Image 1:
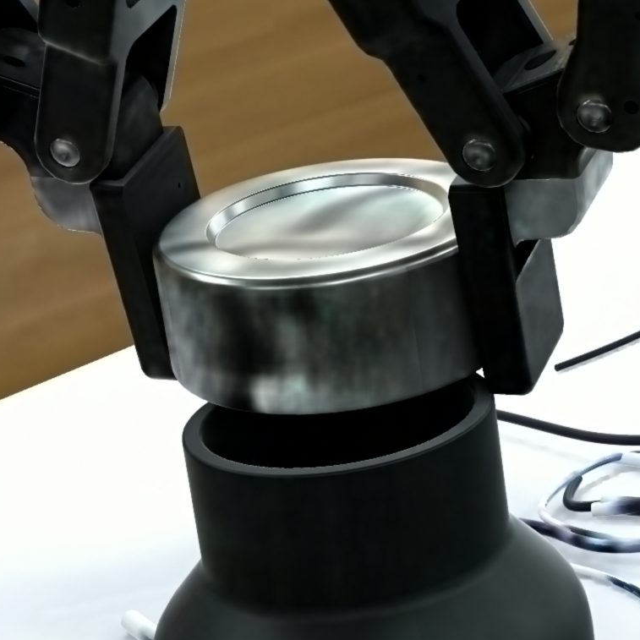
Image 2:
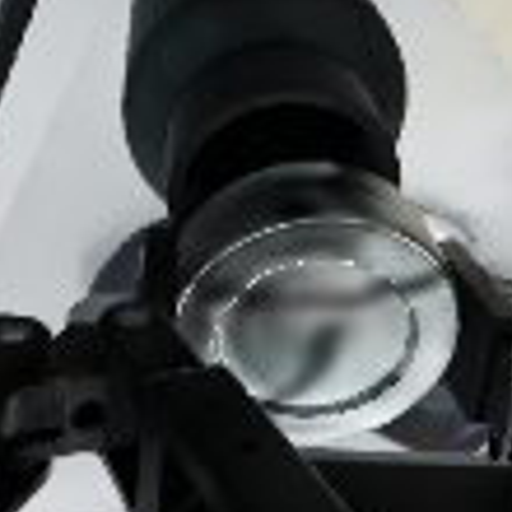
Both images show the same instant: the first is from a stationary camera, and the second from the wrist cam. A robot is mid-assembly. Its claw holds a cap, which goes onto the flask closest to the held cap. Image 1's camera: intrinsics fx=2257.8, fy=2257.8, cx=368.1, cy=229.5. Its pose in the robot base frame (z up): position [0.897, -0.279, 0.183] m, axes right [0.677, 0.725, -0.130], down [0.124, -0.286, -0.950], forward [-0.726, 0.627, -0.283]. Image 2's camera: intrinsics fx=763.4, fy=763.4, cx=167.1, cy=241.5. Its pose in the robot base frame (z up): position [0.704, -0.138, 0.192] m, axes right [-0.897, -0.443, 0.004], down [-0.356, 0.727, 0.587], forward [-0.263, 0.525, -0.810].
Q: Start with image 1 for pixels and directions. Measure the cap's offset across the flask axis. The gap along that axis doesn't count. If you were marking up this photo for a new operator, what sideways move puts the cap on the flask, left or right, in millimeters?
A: Left, 3.0 mm
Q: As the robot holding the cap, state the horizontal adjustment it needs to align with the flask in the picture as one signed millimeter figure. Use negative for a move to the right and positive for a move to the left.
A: +3.0 mm
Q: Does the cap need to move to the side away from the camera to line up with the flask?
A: No
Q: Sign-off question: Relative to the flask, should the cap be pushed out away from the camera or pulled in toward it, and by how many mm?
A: In toward the camera, 17.6 mm
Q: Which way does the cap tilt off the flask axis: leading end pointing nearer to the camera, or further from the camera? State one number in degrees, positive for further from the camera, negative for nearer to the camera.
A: +3.0
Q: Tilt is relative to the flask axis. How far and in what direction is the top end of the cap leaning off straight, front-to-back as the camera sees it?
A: 3.0° toward the camera
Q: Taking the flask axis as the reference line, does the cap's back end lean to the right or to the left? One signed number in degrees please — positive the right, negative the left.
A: -0.4
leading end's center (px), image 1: [346, 341]
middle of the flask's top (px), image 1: [337, 411]
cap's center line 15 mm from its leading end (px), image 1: [333, 254]
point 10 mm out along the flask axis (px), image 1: [328, 350]
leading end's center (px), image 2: [300, 277]
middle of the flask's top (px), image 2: [283, 197]
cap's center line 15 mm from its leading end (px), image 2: [310, 321]
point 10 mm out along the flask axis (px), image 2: [289, 224]
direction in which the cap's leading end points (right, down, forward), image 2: [0.01, -0.54, 0.84]
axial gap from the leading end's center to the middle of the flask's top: 5.0 mm
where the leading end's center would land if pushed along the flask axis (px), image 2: [296, 263]
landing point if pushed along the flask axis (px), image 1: [350, 369]
